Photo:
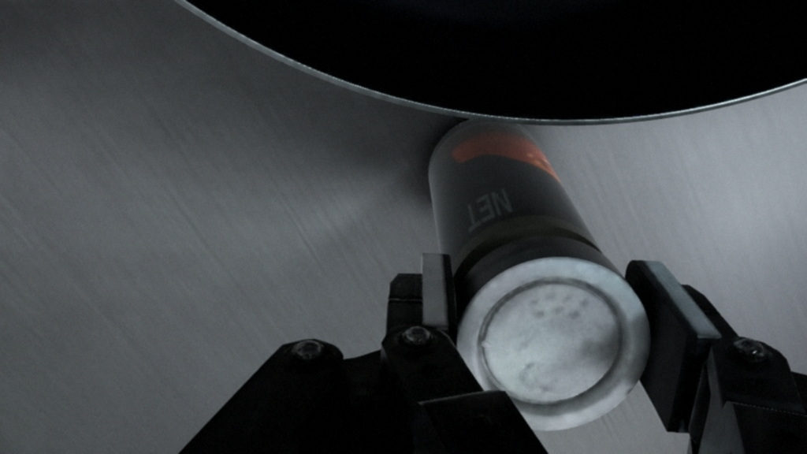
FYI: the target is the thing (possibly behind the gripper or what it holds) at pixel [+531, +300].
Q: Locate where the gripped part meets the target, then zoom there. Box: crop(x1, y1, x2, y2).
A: crop(340, 84, 710, 454)
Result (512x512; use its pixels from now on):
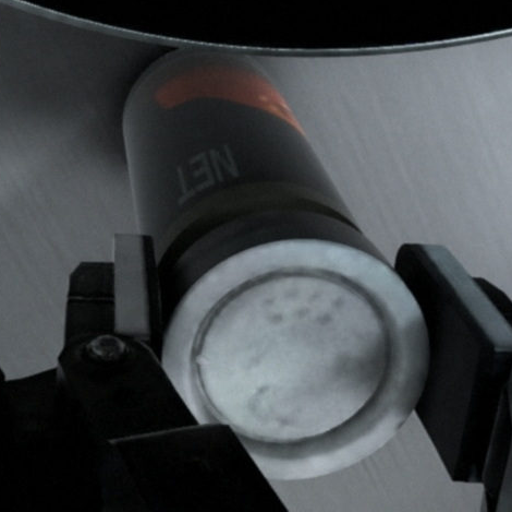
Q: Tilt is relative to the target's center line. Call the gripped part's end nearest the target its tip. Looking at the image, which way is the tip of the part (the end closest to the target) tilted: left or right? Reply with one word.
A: left
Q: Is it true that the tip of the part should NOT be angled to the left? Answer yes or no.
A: yes
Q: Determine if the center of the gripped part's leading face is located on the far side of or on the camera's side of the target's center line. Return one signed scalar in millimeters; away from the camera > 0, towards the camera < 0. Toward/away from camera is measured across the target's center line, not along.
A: -2.8
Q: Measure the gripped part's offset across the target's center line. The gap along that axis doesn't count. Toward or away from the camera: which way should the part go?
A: Away from the camera
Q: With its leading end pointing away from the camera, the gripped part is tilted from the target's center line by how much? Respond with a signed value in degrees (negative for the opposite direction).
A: 5
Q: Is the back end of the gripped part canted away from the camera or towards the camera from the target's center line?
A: Towards
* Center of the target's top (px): [265, 299]
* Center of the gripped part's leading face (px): [277, 327]
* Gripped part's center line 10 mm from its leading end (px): [289, 357]
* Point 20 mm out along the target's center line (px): [287, 366]
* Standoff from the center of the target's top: 12.9 mm
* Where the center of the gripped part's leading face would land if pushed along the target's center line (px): [263, 285]
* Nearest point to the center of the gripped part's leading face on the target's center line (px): [278, 341]
